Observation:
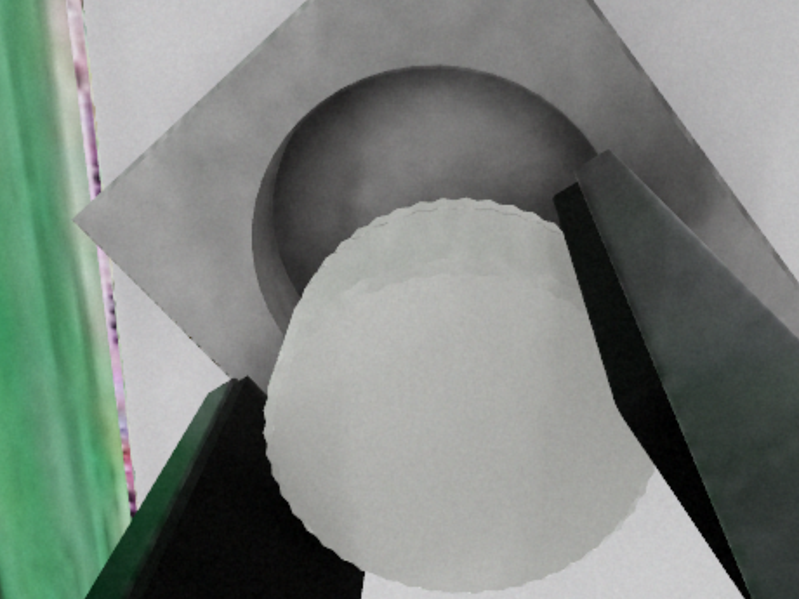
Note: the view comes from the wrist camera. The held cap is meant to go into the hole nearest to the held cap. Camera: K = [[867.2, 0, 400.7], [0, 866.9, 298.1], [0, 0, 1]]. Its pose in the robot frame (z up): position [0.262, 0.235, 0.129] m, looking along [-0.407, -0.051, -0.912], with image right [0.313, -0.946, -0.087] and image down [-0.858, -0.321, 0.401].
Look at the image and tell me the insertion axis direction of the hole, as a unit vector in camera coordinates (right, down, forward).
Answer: [0.09, -0.40, 0.91]
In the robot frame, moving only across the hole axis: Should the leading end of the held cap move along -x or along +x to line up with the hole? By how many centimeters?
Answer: 0.9 cm +x
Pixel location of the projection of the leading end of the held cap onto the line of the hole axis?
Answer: (431, 268)
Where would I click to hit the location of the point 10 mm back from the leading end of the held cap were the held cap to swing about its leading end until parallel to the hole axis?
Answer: (456, 400)
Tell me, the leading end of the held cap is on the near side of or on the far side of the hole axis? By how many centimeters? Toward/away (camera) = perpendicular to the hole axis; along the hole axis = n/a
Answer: 1.0 cm to the far side
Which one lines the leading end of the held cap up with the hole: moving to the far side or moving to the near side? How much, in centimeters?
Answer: 1.0 cm to the near side
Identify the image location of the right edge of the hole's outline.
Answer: (620, 272)
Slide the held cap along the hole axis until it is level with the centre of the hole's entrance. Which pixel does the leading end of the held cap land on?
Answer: (459, 339)
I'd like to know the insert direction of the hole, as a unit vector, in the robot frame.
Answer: [0.00, 0.00, -1.00]
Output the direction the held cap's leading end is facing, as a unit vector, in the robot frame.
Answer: [0.00, 0.03, -1.00]
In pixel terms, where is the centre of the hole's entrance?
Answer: (433, 254)
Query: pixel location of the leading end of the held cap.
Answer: (458, 356)
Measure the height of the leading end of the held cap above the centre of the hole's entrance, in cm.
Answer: 0.4
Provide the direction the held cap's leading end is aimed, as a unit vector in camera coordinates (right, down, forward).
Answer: [0.06, -0.41, 0.91]
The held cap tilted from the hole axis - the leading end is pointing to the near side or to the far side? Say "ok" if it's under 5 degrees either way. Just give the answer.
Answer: ok
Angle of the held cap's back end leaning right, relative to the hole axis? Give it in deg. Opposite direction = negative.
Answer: 2
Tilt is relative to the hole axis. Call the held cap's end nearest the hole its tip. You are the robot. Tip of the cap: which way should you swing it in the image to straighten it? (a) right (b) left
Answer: a
